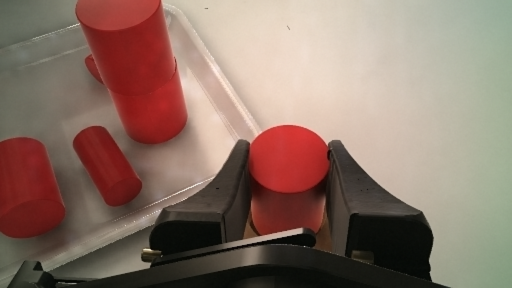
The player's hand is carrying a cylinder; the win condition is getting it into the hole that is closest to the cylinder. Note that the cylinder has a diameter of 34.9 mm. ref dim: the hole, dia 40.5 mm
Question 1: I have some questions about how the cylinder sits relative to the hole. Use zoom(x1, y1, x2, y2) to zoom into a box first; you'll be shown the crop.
zoom(200, 118, 370, 288)
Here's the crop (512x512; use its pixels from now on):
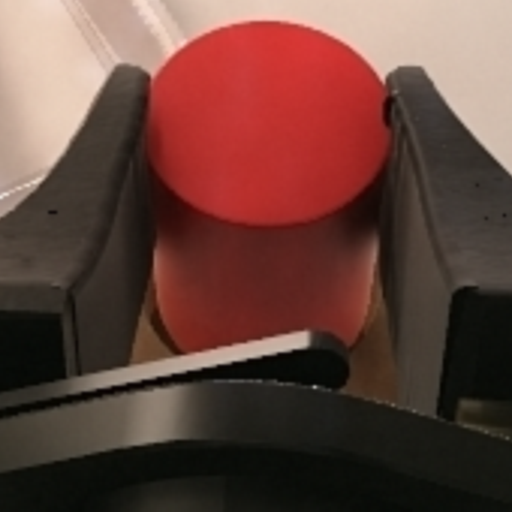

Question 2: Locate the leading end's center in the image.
[262, 288]

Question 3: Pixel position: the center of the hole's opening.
[259, 274]

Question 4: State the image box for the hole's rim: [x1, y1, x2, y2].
[138, 173, 380, 386]

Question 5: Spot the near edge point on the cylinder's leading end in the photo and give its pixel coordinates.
[257, 387]

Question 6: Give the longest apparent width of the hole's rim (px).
243 px

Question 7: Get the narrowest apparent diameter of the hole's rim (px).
214 px

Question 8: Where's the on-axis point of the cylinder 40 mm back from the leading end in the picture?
[265, 153]

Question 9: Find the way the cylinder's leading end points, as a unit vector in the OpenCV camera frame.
[0.04, 0.60, 0.80]

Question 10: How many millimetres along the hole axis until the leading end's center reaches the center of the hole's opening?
2 mm

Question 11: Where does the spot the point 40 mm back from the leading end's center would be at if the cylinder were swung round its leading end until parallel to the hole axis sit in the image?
[270, 154]

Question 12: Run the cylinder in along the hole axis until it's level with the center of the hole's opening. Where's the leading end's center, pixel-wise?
[262, 294]

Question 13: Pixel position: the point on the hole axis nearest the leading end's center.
[259, 269]

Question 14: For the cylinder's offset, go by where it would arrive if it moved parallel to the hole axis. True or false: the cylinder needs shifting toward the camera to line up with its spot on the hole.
False

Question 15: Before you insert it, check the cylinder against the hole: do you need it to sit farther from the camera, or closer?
Farther

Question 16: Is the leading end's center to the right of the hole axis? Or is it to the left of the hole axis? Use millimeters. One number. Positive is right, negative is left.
+1
